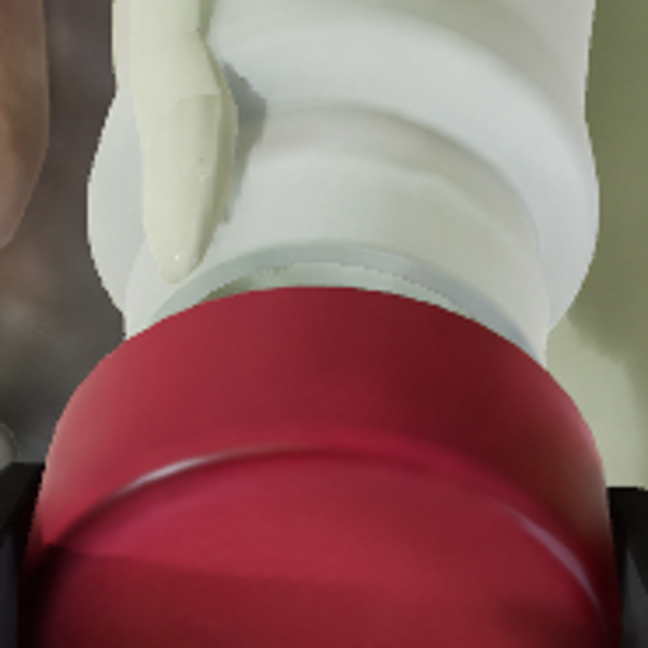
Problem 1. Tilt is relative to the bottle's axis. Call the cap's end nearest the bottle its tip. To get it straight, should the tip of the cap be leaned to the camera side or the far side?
Lean it 2° to the camera side.
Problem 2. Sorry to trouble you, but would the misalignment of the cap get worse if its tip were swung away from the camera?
Yes
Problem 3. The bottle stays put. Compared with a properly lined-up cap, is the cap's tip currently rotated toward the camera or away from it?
The tip is rotated 2° away from the camera.
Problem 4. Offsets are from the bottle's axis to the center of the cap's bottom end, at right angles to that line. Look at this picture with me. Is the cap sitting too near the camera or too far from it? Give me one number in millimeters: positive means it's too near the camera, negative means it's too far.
+3.5 mm
